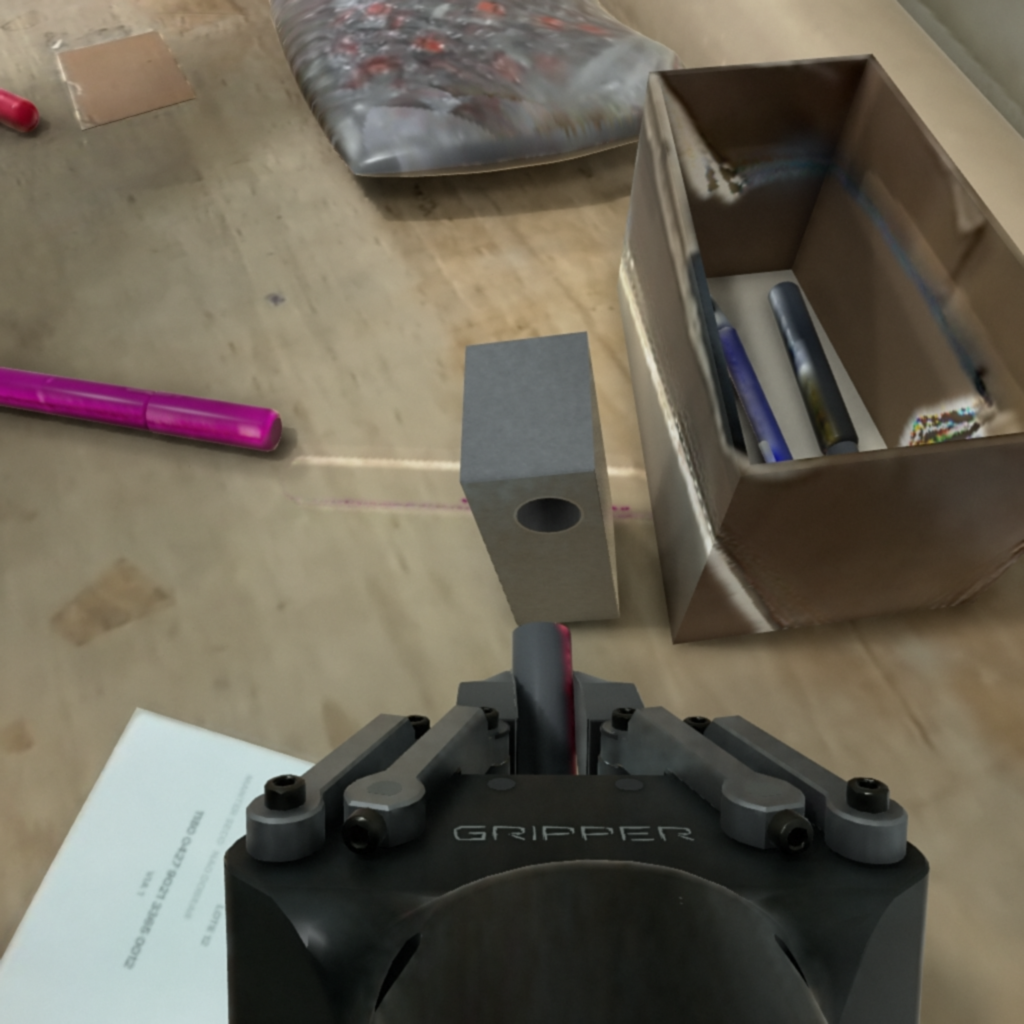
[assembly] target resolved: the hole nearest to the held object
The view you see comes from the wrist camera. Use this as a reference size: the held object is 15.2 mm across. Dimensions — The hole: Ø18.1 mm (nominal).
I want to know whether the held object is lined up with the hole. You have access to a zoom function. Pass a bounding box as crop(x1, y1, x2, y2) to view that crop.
crop(360, 460, 740, 840)
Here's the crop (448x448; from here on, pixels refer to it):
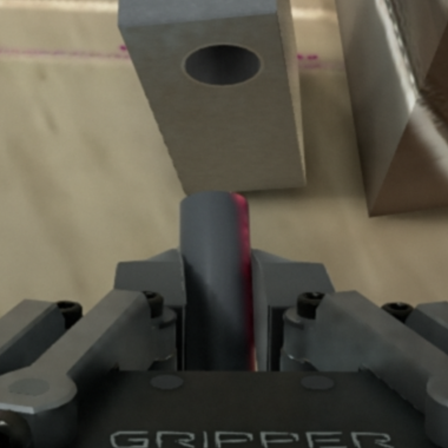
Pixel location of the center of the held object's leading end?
(213, 206)
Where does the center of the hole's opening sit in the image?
(222, 65)
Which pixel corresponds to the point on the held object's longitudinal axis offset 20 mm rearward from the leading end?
(215, 293)
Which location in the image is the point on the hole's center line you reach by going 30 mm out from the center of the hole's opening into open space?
(224, 179)
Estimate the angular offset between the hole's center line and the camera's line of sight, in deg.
58
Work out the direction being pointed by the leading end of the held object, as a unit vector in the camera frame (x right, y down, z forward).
[0.00, -0.83, 0.55]
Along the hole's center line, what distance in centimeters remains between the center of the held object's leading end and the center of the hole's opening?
3.6 cm
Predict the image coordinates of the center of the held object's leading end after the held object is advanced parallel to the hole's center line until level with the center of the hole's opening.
(211, 65)
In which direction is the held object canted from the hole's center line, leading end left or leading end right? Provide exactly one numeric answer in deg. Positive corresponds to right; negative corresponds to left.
0
